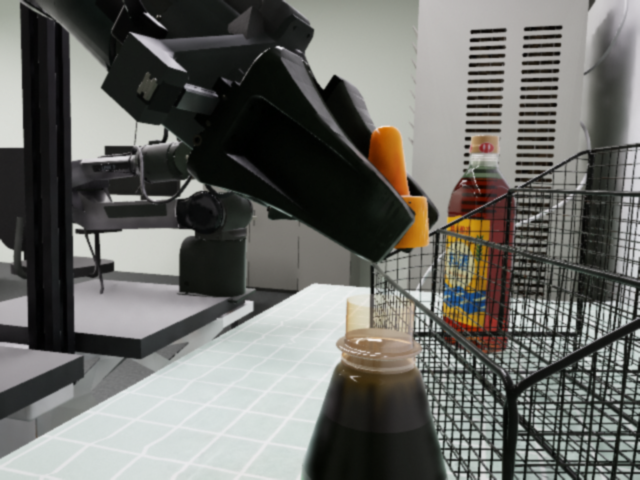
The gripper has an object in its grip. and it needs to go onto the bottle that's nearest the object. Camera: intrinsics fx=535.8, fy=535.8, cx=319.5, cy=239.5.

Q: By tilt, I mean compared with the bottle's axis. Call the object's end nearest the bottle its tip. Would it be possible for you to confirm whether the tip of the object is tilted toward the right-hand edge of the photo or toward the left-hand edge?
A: It is tilted toward the right-hand edge.
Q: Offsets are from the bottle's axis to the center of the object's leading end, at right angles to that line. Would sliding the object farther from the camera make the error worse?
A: Yes
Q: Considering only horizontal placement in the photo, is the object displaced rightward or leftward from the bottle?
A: It's displaced rightward.
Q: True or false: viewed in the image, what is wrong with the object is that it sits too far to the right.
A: True
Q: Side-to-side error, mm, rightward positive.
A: 1.6 mm
